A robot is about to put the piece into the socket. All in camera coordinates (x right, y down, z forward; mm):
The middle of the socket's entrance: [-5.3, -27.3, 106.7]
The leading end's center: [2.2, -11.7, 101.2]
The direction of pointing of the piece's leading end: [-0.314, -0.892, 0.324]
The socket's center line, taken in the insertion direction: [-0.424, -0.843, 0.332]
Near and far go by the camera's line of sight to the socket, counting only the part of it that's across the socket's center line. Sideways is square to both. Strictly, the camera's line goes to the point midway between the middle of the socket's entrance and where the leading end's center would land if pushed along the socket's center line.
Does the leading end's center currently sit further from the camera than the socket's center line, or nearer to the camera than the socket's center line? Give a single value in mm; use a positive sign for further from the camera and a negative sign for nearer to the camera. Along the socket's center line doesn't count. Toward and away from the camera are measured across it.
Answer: 0.5

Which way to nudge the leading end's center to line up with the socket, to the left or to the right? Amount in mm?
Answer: 0.3 mm right

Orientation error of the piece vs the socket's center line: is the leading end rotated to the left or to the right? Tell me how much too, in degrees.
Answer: 7 degrees right
